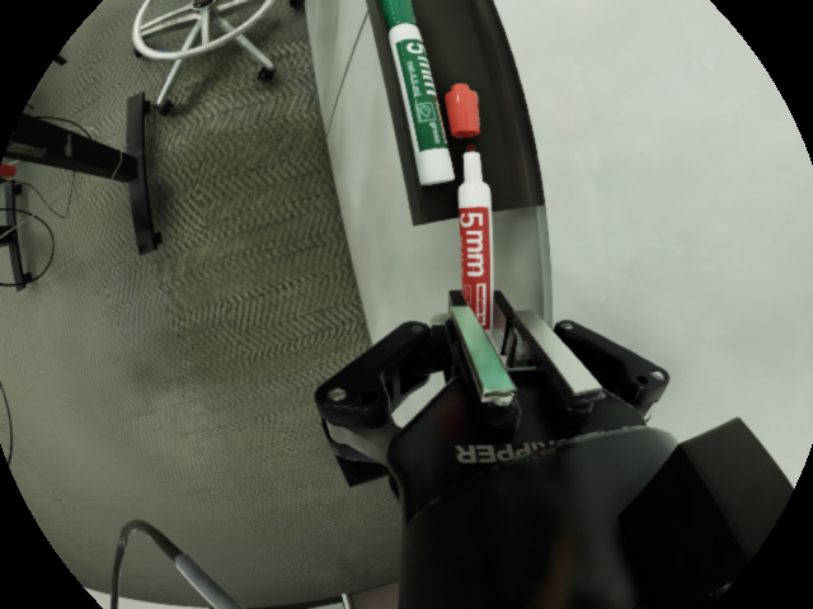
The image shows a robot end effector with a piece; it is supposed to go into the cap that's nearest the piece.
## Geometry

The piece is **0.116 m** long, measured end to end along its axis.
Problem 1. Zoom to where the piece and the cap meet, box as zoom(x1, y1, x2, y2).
zoom(400, 110, 530, 240)
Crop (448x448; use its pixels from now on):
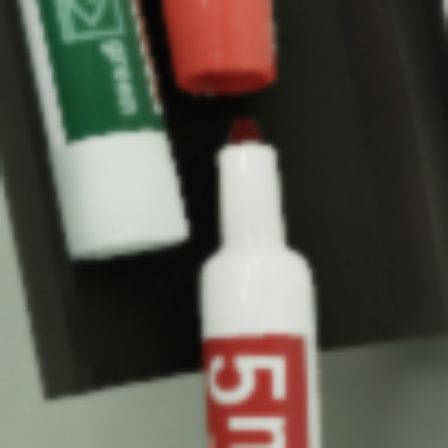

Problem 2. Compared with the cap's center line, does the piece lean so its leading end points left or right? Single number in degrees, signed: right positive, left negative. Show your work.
Leading end at (243, 119)
30 mm back along its center line: (257, 306)
If it were straight, that would be at (259, 306)
The difference has a component of 1.5 px left
At about 6.48 px/mm, that's 1.5 / 6.48 = 0.2 mm
Its back end leans asin(0.2 / 30) = 0° that way
Answer: 0
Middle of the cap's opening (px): (226, 82)
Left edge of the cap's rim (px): (183, 85)
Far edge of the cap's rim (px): (227, 93)
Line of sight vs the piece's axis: 74°

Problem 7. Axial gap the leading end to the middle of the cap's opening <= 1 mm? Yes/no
No
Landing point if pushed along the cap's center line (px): (239, 79)
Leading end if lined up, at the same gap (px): (230, 122)
